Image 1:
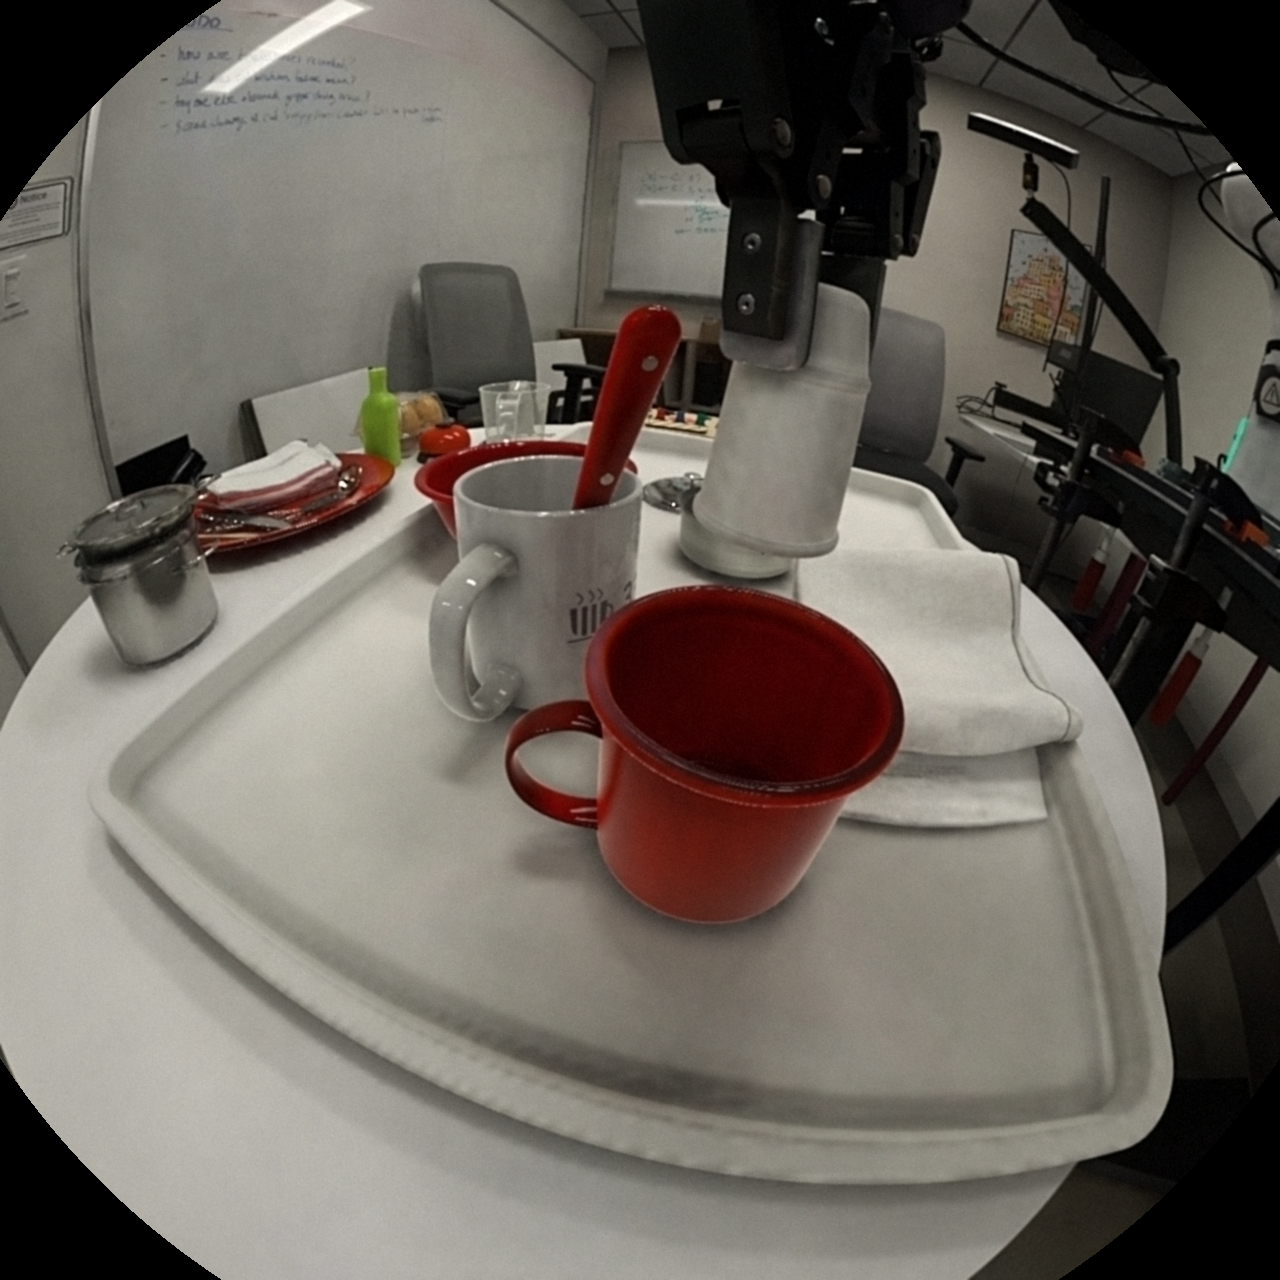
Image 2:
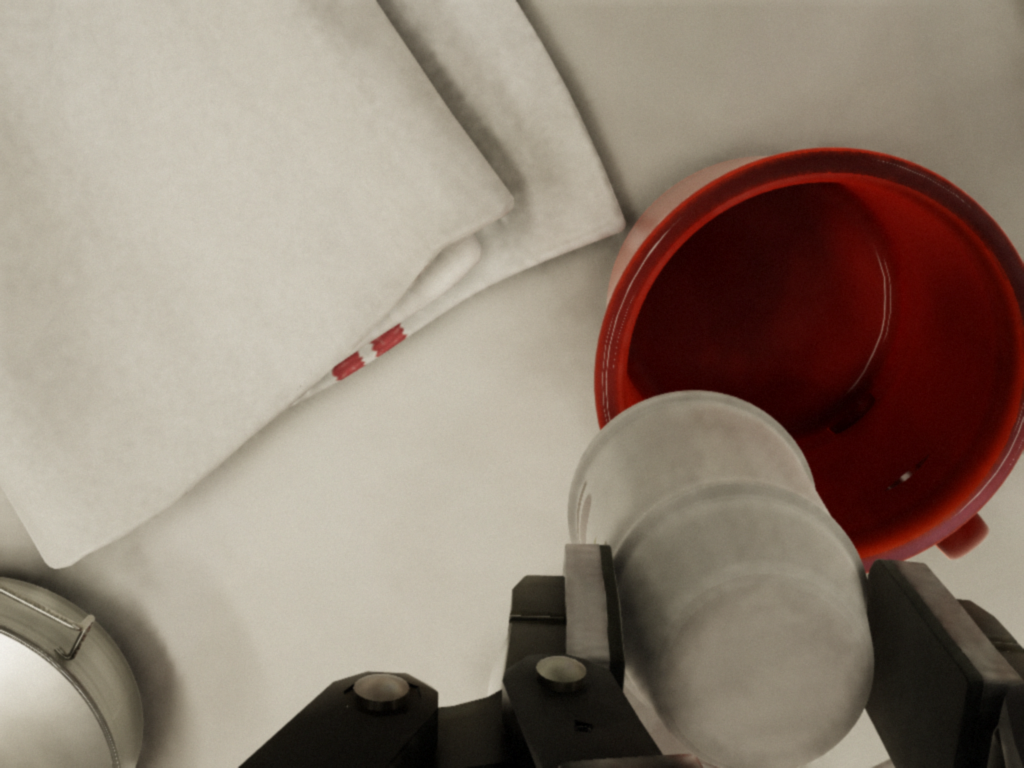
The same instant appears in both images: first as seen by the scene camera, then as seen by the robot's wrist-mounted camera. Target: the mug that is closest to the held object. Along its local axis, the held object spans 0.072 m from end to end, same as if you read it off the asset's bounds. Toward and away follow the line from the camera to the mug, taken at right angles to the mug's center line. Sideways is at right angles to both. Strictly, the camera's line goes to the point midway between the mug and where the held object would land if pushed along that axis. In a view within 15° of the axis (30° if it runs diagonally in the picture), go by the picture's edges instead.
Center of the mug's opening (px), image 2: (816, 376)
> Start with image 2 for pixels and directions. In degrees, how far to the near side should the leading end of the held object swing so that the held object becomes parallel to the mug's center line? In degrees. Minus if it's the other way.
3
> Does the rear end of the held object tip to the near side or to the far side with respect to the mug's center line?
Near side
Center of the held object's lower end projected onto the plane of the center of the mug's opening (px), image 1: (748, 603)
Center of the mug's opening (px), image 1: (752, 665)
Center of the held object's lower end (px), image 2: (690, 510)
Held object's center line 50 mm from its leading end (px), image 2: (736, 614)
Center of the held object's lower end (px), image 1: (765, 521)
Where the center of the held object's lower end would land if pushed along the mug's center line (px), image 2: (673, 460)
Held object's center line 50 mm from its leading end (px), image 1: (803, 361)
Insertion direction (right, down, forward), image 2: [0.03, -0.25, 0.97]
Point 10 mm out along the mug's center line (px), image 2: (828, 388)
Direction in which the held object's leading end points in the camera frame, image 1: [-0.12, 0.79, 0.61]
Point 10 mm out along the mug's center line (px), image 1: (760, 636)
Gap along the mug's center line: 29 mm
